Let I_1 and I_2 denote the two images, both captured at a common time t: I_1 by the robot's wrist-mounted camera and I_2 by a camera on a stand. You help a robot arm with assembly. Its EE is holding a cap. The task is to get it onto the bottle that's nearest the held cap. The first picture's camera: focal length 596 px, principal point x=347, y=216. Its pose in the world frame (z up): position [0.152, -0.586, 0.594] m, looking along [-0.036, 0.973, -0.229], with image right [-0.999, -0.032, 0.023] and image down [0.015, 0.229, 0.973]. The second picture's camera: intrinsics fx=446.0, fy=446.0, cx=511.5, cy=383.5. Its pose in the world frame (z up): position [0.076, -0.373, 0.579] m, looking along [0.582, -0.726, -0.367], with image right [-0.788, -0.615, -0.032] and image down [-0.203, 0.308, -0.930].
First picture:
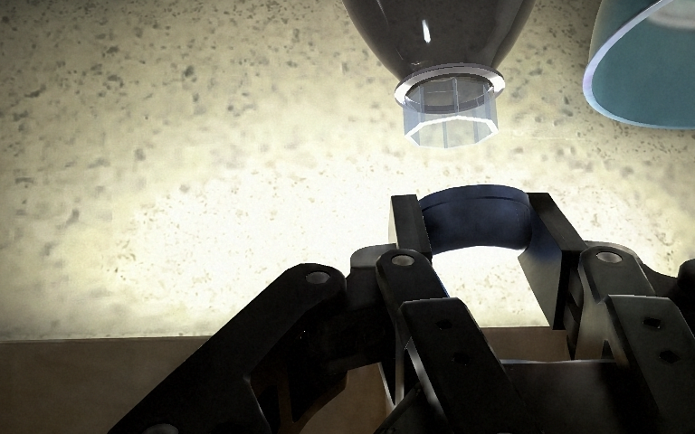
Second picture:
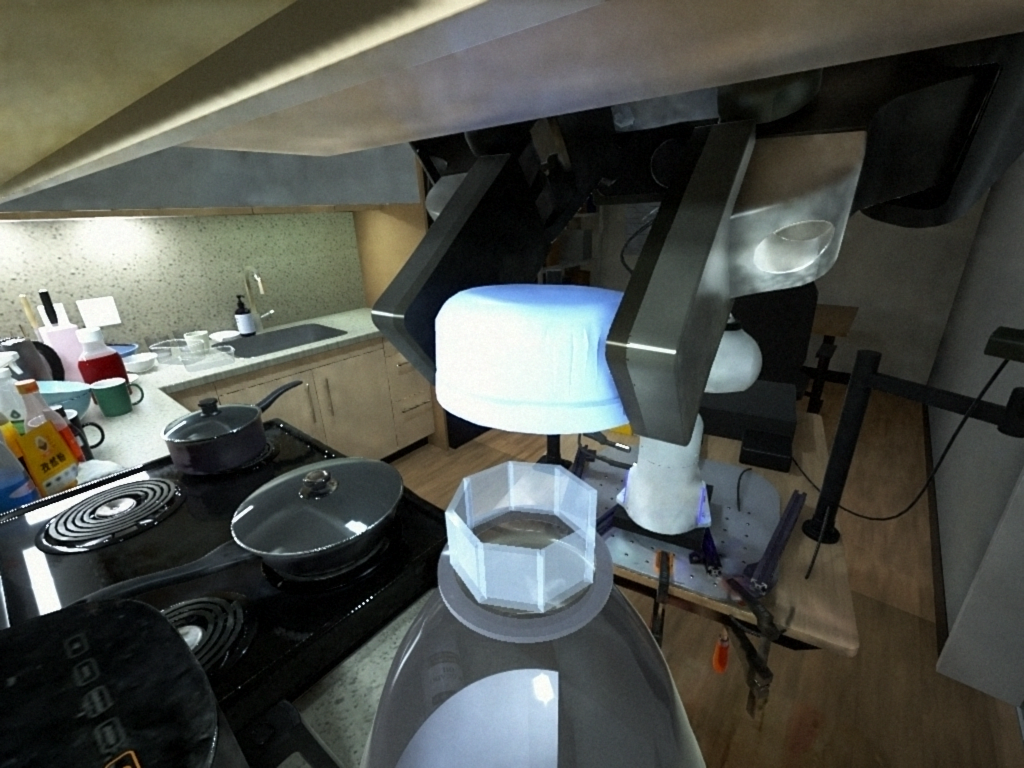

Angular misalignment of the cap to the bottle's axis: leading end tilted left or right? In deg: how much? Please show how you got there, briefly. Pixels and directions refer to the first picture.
Leading end at x=469, y=204
10 mm back along its center line: x=472, y=238
If it were straight, that would be at x=471, y=239
The difference has a component of 1.0 px right
At about 3.71 px/mm, that's 1.0 / 3.71 = 0.3 mm
Its rear end leans asin(0.3 / 10) = 2° that way, so its leading end points left
Answer: left, 2°

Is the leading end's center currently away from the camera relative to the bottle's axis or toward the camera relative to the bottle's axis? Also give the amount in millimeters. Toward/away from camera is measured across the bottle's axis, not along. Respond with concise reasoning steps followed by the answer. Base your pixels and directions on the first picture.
The first picture: leading end at x=469, y=204, bottle at x=451, y=134
The second picture: leading end at x=542, y=391, bottle at x=523, y=501
Let g be the gap along the axis, d the offset away from the first picture's camera, and s the offset to the right in the first picture
s ≈ 3.6 mm
In the first picture it looks 19.7 mm out along the axis: 0.94 g + 0.35 d = 19.7
In the second picture it looks 16.3 mm out along the axis: 0.81 g - 0.54 d - 0.24 s = 16.3
Solving: g = 21.0 mm, d = -0.2 mm
Answer: toward, 0.2 mm

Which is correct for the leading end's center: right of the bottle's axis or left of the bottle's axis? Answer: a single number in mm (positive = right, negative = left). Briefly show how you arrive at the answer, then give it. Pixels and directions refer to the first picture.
Leading end at x=469, y=204, bottle at x=451, y=134
Gap along the axis ≈ 21.1 mm
Pushed straight on, it lands at x=464, y=133
Its miss has a component of 12.7 px right
Scale that way ≈ 3.53 px/mm
Offset = 12.7 / 3.53 = 3.6 mm
Answer: 3.6

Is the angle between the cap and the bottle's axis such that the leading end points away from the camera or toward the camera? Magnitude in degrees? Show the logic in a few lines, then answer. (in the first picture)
If it were straight, the cap would be seen about 76° from end-on
It's seen about 72° from end-on
Its rear end leans 76 - 72 = 4° toward the camera, so its leading end points away from the camera
Answer: away, 4°
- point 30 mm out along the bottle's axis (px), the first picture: x=458, y=236
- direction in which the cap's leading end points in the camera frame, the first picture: [-0.03, -0.95, 0.30]
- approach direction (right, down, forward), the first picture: [-0.02, -0.97, 0.23]
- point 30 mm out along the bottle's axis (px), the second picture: x=518, y=334
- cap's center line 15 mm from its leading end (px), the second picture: x=546, y=293
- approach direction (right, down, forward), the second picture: [0.03, 0.93, 0.37]
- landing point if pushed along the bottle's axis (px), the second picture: x=543, y=505
